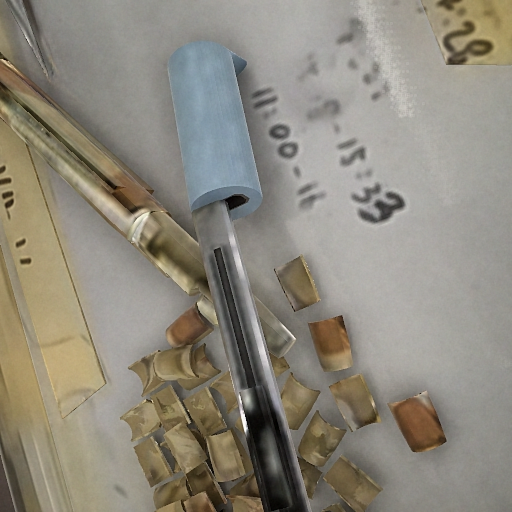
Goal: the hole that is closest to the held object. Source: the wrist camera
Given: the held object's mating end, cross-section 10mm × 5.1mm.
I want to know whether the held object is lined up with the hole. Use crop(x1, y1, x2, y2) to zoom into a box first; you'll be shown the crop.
crop(130, 180, 290, 340)
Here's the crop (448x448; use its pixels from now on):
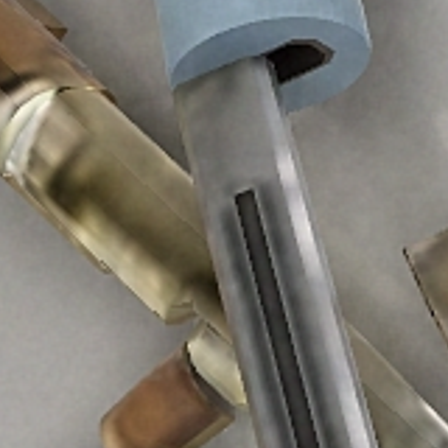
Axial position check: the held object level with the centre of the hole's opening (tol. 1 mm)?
yes
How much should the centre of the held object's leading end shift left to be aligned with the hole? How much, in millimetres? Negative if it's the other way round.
-4.8
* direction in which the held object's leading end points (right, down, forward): [-0.25, -0.90, 0.36]
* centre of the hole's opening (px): (271, 70)
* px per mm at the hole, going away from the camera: 4.8
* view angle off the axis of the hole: 61.9 degrees
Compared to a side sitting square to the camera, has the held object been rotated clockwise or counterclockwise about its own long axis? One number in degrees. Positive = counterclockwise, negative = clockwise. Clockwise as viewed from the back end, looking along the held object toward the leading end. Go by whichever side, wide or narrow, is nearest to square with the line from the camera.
17.4
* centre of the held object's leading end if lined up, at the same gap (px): (272, 77)
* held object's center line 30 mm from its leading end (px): (296, 366)
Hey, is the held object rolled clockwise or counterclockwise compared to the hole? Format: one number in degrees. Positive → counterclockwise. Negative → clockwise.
-11.5
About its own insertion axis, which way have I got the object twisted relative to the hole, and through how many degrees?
Clockwise, through 11.5 degrees.
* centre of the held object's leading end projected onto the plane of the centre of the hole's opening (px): (221, 72)
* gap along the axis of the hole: 0.8 mm
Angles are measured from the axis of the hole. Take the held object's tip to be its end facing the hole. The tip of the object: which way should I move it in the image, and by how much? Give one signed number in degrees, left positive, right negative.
-4.0°
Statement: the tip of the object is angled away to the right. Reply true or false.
false
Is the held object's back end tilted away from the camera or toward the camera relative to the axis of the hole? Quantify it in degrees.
away, 1.1 degrees
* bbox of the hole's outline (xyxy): [218, 43, 324, 96]
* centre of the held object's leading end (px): (222, 79)
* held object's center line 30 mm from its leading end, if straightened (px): (273, 369)
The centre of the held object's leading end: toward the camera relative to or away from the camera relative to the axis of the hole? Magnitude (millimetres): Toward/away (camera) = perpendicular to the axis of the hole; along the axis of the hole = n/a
toward, 1.4 mm
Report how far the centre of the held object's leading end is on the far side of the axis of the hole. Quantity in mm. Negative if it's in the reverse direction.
-1.4
